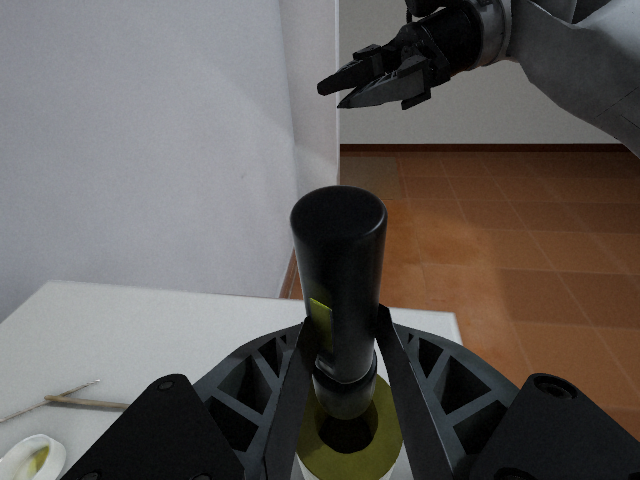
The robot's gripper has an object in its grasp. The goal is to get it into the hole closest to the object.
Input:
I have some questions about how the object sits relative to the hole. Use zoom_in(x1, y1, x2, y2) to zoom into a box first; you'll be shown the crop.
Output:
zoom_in(180, 130, 530, 480)
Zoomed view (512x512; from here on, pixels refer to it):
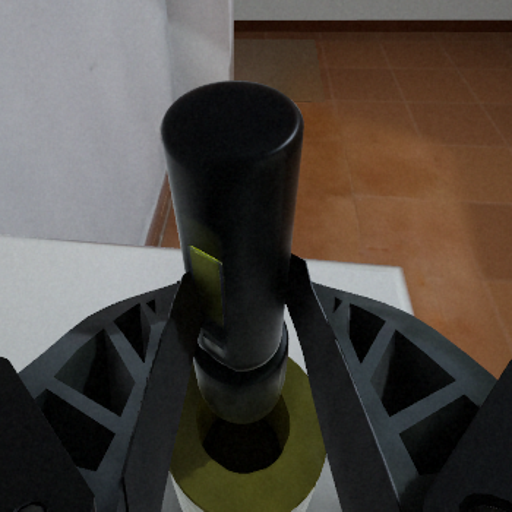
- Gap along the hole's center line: 5.9 mm
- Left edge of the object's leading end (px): (199, 375)

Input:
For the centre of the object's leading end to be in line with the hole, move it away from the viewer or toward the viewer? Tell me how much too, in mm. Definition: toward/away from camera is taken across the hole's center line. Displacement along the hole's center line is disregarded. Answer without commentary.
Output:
Toward, 11.2 mm

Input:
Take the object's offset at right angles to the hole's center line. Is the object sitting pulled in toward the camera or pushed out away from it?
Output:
Pushed out away from the camera, 11.2 mm.
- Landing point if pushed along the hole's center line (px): (240, 385)
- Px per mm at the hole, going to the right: 2.8
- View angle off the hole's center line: 19°
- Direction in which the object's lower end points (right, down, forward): [0.07, 0.73, 0.67]

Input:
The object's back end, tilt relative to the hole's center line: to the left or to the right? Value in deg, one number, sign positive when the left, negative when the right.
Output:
1

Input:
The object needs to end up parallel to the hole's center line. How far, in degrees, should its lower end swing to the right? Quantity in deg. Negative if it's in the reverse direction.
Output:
-1
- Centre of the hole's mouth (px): (242, 417)
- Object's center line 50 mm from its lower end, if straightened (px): (240, 302)
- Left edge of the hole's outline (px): (196, 414)
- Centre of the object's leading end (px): (240, 378)
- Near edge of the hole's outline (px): (241, 473)

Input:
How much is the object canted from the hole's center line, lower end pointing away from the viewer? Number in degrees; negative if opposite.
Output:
3

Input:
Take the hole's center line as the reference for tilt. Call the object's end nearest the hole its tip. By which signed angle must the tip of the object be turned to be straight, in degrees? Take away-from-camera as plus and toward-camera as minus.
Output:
-3°
